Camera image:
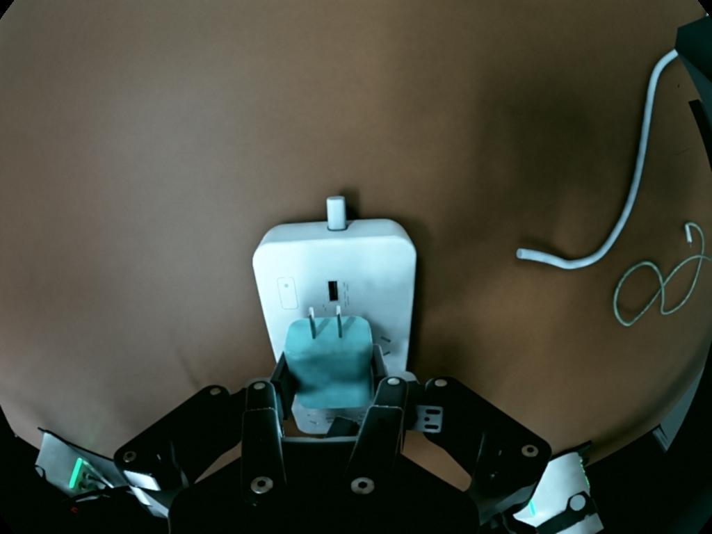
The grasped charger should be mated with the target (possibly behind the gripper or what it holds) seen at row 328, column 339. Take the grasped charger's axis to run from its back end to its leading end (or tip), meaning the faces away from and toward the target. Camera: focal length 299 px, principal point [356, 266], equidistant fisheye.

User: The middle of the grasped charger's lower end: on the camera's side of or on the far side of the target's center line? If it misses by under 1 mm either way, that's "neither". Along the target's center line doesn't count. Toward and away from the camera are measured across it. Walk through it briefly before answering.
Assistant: Leading end at [331, 345], target at [339, 328]
Gap along the axis ≈ 11.8 mm
Pushed straight on, it lands at [331, 332]
Its miss has a component of 4.3 px away from the camera
Scale that way ≈ 1.28 px/mm
Offset = 4.3 / 1.28 = 3.4 mm
Answer: far side
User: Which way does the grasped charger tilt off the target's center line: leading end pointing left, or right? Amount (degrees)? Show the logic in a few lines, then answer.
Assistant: Leading end at [331, 345]
20 mm back along its center line: [331, 371]
If it were straight, that would be at [331, 371]
The difference has a component of 0.2 px left
At about 1.94 px/mm, that's 0.2 / 1.94 = 0.1 mm
Its back end leans asin(0.1 / 20) = 0° that way
Answer: 0°
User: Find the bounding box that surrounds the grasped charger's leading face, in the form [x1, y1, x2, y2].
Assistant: [295, 314, 363, 371]
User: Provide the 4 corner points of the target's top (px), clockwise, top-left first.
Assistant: [248, 246], [418, 237], [405, 382], [284, 388]
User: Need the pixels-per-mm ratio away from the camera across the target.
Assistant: 1.3
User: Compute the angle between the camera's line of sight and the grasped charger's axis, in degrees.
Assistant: 43°
